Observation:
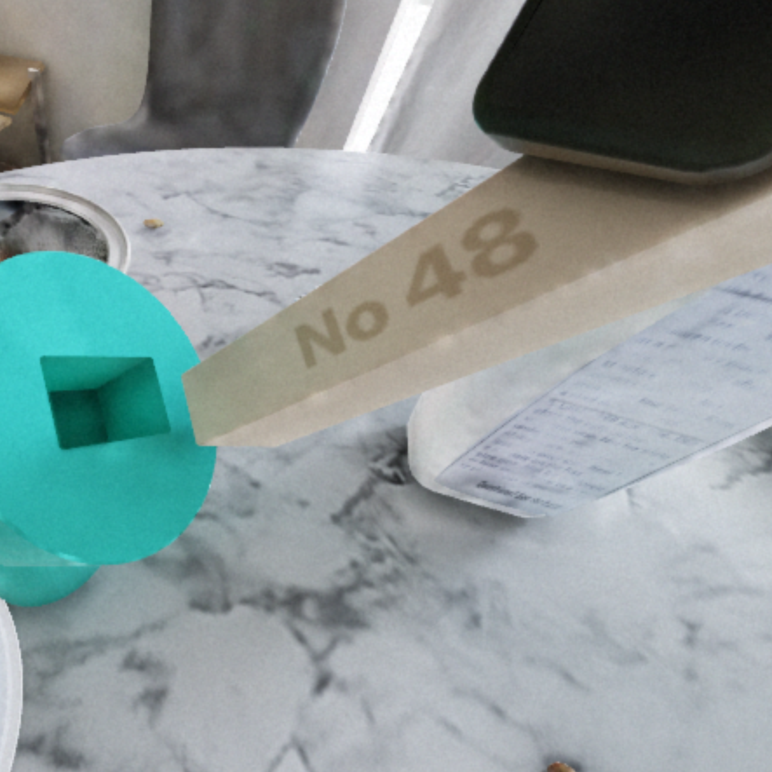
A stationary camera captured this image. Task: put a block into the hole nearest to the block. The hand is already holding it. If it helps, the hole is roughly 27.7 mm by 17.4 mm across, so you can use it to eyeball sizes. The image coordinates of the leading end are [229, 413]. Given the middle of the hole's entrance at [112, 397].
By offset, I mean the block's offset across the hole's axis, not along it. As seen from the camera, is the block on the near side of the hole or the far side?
far
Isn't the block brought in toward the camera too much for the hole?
No
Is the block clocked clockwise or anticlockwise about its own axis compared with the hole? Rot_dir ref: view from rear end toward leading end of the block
clockwise
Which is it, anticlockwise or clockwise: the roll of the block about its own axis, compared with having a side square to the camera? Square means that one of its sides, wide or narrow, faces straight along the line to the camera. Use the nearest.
clockwise
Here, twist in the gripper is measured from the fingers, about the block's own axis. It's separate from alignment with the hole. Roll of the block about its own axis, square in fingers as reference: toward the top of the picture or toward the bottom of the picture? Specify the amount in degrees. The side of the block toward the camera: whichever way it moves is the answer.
7 deg up
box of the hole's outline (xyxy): [38, 355, 171, 450]
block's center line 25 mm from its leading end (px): [343, 358]
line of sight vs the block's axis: 55 deg
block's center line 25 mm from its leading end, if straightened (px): [348, 372]
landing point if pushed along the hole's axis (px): [188, 428]
